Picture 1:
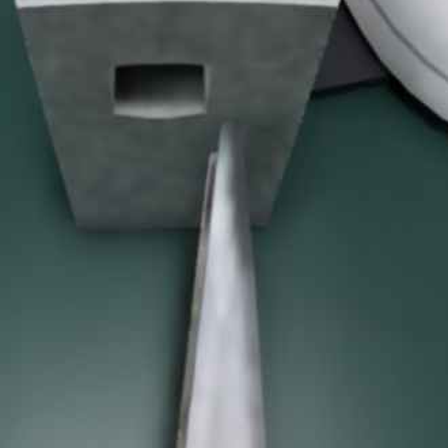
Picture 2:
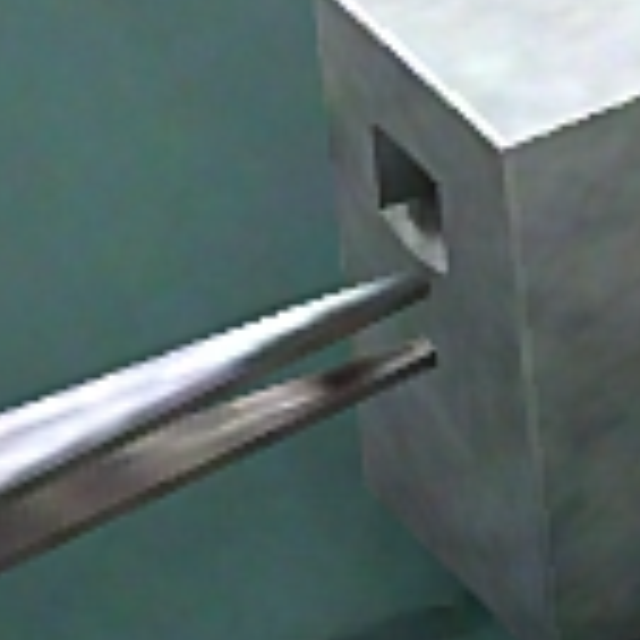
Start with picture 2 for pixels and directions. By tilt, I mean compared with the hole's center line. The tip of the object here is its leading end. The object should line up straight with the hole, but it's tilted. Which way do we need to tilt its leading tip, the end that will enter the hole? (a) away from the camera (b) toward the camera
a
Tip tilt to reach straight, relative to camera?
6° away from the camera.
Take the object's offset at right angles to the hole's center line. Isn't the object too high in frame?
No
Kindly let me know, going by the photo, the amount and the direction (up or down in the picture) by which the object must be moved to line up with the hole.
Up, 7.1 mm
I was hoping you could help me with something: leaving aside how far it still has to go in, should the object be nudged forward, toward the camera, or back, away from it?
back
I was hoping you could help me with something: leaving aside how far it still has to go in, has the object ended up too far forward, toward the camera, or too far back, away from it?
forward
